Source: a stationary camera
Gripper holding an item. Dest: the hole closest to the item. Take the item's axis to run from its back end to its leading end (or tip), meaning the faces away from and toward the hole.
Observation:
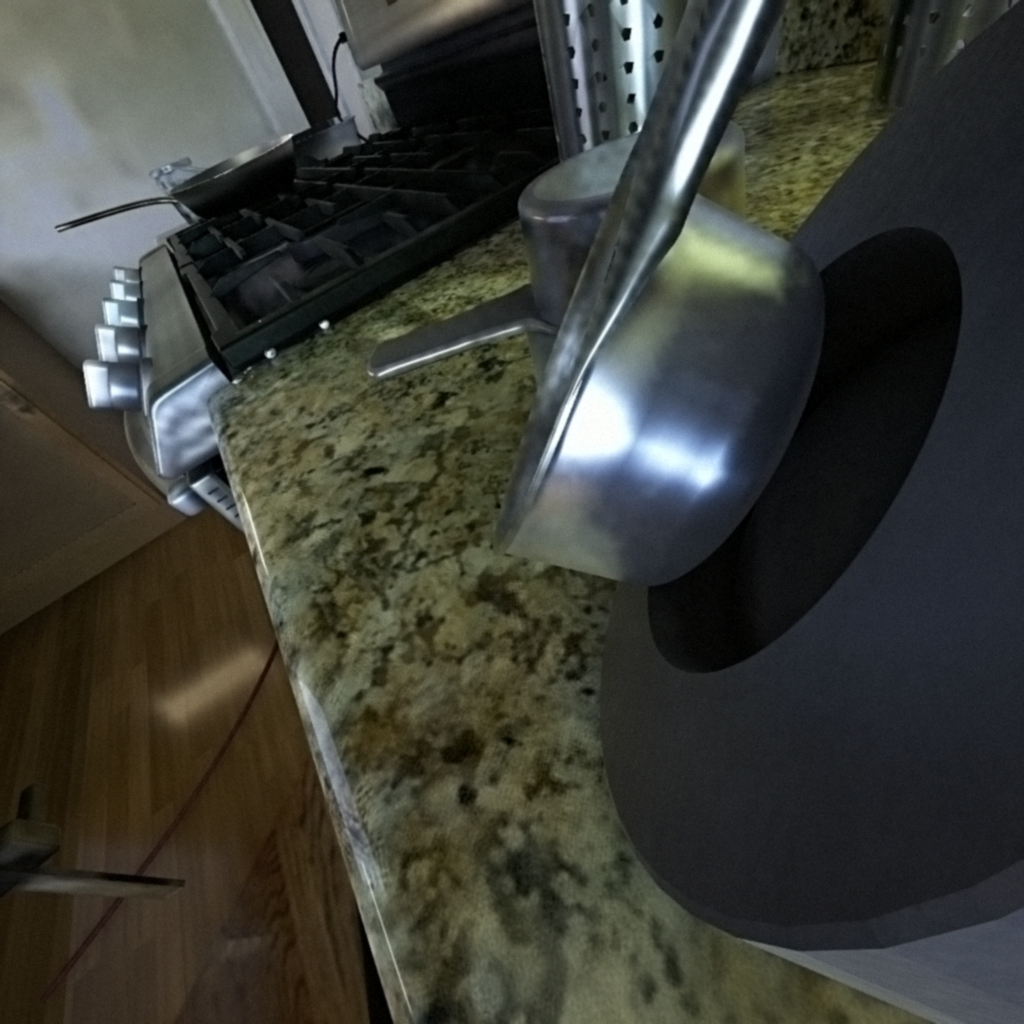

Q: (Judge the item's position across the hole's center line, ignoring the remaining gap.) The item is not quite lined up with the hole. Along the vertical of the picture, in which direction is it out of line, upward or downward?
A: Upward
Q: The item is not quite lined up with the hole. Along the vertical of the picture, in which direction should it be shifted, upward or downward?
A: Downward
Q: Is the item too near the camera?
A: No
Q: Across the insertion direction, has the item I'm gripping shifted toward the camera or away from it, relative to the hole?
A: It has shifted away from the camera.
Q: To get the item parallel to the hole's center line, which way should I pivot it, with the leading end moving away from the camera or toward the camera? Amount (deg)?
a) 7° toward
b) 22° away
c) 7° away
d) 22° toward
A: a
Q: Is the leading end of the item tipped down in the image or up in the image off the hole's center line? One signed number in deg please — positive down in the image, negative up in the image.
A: -1
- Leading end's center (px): [697, 431]
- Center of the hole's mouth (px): [744, 464]
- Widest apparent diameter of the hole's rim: 505 px
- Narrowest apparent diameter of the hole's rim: 203 px
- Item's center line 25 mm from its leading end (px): [555, 380]
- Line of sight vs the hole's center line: 69°
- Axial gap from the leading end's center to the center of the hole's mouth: 6.3 mm
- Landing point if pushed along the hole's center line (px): [733, 445]
